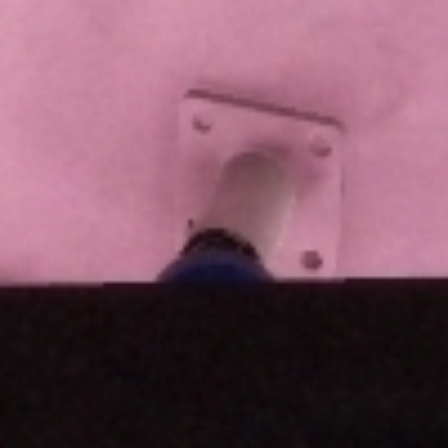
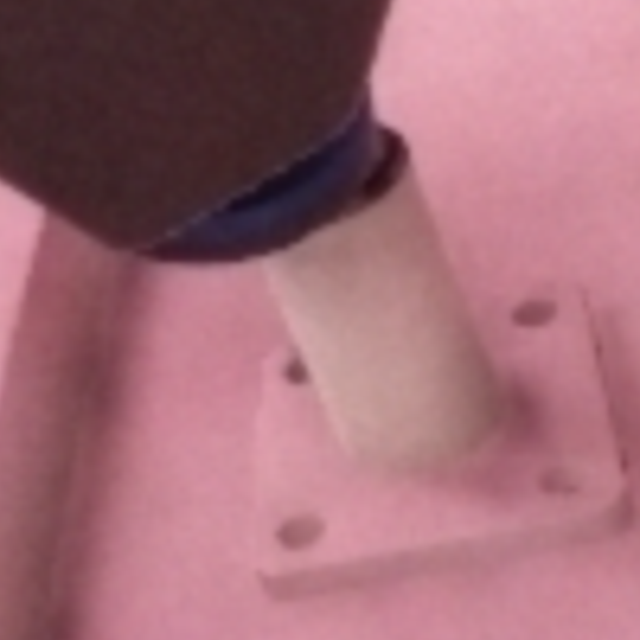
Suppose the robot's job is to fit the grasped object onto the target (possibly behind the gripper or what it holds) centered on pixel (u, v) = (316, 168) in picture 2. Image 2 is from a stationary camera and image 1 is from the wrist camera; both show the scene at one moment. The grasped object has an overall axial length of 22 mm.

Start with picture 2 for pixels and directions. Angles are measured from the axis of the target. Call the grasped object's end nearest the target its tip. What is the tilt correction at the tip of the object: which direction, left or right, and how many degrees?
Right, 8°
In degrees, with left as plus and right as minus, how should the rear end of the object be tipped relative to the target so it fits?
+8°
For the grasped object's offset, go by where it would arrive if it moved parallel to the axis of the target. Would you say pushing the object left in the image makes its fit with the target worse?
Yes
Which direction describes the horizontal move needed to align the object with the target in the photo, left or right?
Right
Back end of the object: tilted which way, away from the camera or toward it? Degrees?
Toward the camera, 17°
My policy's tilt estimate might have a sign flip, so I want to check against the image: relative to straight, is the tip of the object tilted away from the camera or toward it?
The tip is tilted away from the camera.
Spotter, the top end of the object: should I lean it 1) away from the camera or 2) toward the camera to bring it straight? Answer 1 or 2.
1
